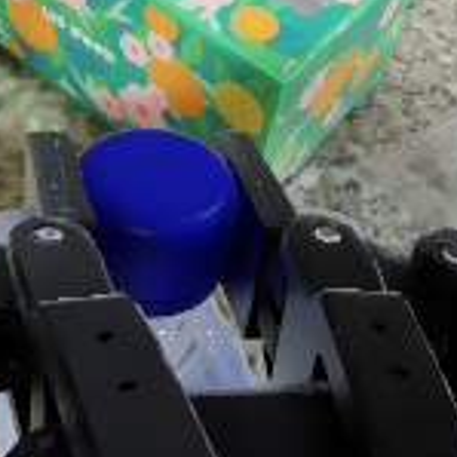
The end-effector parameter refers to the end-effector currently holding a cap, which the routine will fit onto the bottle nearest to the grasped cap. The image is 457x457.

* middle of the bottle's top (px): (147, 290)
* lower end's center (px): (143, 258)
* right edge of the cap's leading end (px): (221, 272)
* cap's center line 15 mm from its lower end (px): (153, 196)
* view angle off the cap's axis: 45.2°
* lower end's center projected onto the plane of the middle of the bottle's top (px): (137, 289)
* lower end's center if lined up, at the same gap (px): (153, 259)

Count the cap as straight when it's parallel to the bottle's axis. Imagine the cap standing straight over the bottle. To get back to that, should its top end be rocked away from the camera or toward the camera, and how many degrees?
Toward the camera, 14.0 degrees.
